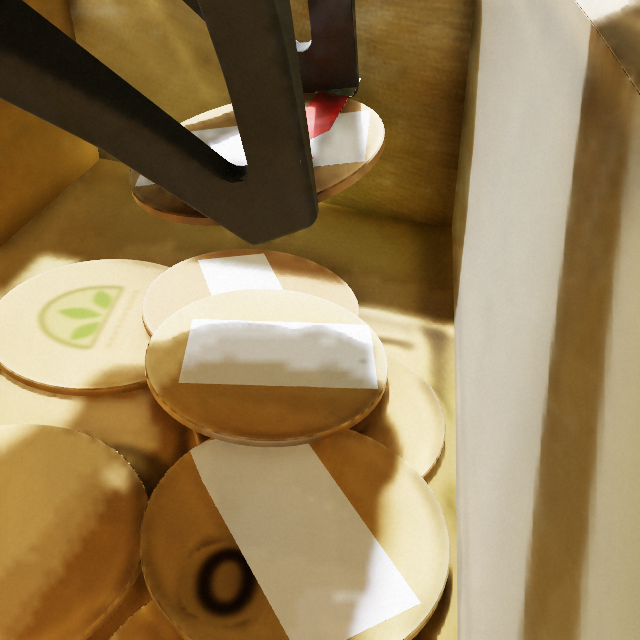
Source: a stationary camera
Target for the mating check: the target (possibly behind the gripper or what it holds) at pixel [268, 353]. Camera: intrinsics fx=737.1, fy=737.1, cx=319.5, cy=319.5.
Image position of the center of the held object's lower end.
(257, 155)
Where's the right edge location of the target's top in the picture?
(389, 357)
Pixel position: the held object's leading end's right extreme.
(384, 133)
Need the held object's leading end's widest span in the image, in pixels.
259
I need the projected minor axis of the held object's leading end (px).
113
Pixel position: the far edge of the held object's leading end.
(258, 105)
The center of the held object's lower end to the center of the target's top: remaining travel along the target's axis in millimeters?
41.1 mm
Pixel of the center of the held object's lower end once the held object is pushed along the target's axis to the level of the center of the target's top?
(252, 310)
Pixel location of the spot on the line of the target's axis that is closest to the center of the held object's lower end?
(276, 190)
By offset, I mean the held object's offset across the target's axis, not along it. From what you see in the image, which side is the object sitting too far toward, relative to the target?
The left
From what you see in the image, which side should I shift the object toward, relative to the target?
The right
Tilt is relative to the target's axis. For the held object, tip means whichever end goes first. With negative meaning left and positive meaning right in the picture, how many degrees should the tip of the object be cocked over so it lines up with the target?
-14°
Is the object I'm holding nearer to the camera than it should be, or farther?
It's farther than it should be.
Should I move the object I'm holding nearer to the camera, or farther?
I should move it nearer.
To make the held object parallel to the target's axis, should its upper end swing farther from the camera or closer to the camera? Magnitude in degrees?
3° farther
